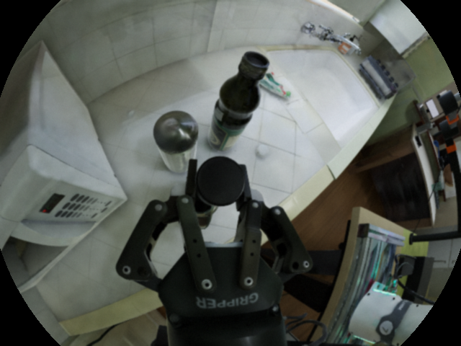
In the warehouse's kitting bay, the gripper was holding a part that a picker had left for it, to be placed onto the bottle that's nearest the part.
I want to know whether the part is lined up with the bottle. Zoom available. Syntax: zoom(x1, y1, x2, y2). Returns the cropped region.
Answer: zoom(150, 130, 260, 240)
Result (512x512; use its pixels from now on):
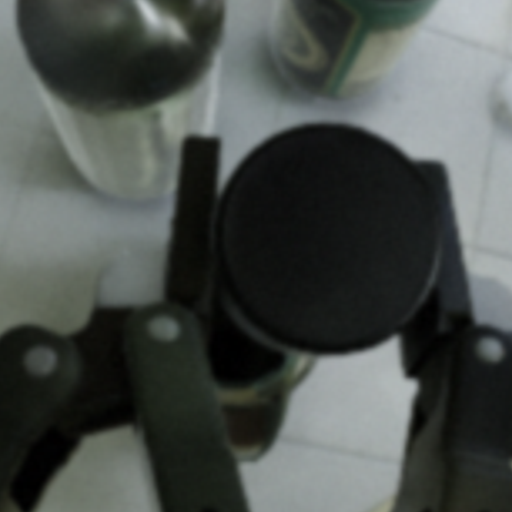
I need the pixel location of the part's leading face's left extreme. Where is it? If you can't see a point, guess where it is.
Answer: (205, 241)
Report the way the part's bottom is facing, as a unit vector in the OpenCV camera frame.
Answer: [-0.26, 0.18, 0.95]
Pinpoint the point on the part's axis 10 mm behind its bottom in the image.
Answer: (326, 240)
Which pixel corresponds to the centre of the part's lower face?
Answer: (315, 247)
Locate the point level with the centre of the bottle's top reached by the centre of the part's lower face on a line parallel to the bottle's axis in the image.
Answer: (296, 271)
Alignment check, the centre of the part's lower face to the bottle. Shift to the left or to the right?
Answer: left
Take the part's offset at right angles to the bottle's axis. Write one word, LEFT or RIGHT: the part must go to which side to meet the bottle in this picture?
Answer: LEFT
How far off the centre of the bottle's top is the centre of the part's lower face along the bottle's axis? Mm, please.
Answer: Hard to tell when looking along the axis: about 24 to 42 mm. A look from the side would settle it.
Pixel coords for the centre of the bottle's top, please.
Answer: (238, 312)
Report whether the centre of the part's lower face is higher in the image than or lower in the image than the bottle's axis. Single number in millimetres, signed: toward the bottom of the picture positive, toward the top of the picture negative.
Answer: -9.4
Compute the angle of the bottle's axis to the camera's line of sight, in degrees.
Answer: 7
